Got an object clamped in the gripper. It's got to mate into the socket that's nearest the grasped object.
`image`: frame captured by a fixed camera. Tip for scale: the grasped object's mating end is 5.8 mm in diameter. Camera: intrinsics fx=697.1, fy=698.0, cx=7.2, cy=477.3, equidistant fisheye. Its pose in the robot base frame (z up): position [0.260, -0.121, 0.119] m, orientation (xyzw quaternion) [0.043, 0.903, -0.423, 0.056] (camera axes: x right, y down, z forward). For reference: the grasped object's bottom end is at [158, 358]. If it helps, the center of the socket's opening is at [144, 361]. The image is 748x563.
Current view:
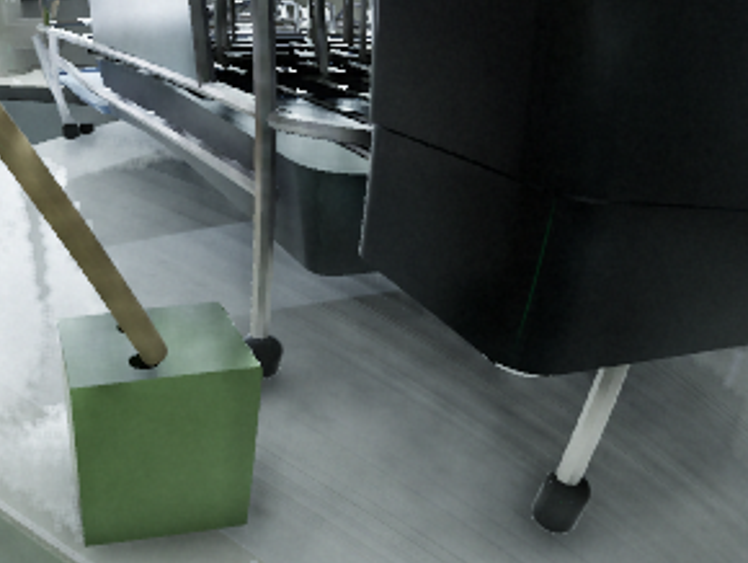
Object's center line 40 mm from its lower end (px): [49, 196]
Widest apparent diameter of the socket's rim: 32 px
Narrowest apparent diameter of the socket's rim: 16 px
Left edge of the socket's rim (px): [128, 361]
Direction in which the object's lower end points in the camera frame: [0.57, 0.63, 0.53]
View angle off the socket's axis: 59°
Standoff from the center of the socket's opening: 2.0 mm
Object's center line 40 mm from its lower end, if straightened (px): [149, 163]
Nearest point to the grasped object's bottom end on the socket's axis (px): [143, 352]
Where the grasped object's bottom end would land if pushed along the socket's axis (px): [158, 366]

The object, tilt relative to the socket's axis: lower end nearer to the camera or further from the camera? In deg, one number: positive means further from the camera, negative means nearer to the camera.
5

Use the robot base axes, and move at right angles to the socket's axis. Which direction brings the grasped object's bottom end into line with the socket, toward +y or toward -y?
-y

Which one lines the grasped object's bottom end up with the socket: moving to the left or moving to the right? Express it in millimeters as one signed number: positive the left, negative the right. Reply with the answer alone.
2.8

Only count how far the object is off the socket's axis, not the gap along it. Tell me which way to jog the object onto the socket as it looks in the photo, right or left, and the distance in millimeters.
Left, 2.8 millimeters

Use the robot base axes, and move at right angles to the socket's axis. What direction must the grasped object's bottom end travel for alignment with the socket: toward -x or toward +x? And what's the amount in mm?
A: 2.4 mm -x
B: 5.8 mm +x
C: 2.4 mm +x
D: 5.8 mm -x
C

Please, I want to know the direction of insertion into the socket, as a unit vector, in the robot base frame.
[0.00, 0.00, -1.00]

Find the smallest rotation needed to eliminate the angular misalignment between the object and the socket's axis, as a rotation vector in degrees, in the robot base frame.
[0, -27, 0]

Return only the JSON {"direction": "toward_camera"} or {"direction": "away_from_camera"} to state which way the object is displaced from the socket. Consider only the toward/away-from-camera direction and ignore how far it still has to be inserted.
{"direction": "toward_camera"}

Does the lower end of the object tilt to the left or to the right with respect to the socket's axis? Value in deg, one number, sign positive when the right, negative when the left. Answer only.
26

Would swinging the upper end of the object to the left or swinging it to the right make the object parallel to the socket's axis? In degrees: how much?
Right, 26°
